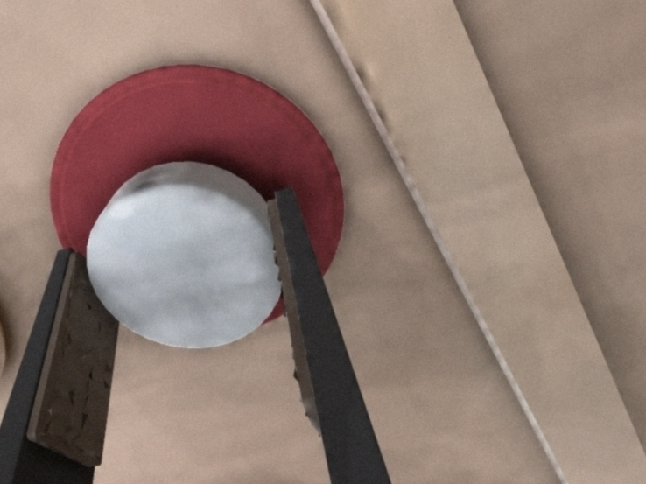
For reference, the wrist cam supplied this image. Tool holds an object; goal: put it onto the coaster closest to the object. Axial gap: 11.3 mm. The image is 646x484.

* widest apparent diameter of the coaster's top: 298 px
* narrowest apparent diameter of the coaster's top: 267 px
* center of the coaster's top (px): (188, 219)
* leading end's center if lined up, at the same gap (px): (183, 237)
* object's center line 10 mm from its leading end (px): (184, 264)
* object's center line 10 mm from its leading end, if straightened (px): (183, 262)
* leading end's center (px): (189, 243)
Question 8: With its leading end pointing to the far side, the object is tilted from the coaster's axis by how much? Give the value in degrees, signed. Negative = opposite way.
-3
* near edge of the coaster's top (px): (235, 70)
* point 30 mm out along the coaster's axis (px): (170, 274)
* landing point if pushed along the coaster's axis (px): (194, 225)
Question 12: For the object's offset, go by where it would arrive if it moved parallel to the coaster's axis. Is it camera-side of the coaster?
No.
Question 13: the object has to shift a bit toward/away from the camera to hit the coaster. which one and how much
toward, 1.3 mm
